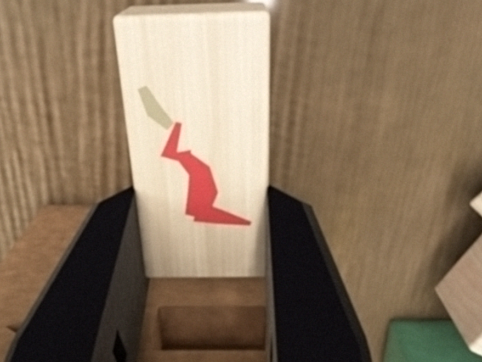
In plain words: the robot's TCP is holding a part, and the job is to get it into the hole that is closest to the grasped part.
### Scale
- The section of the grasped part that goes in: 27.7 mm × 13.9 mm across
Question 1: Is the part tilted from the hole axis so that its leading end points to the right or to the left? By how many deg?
0.8° right
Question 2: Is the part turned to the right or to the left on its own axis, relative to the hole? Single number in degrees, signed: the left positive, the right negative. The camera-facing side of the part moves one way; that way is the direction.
0.5
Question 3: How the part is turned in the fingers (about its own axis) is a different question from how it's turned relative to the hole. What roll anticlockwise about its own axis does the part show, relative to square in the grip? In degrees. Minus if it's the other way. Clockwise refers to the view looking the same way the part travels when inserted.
1.1
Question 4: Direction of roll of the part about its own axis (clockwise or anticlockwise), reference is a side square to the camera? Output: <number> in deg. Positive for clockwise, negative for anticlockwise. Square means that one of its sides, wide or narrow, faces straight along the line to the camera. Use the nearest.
5.0
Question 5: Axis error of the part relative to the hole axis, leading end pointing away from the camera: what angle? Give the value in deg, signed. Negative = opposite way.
0.7
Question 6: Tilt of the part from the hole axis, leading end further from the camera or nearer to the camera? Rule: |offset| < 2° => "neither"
neither
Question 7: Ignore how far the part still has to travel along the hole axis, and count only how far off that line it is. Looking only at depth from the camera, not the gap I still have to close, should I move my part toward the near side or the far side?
Toward the near side.
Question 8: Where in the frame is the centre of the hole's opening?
x=211, y=326
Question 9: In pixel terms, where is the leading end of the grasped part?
x=207, y=259
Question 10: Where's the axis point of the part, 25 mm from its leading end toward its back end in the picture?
x=202, y=165
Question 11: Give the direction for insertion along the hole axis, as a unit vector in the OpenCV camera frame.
[0.02, 0.92, 0.40]
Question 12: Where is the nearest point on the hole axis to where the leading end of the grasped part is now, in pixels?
x=208, y=264
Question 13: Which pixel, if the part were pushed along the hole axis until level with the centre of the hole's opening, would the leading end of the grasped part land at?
x=210, y=321
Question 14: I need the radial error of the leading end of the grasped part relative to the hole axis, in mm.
1.9
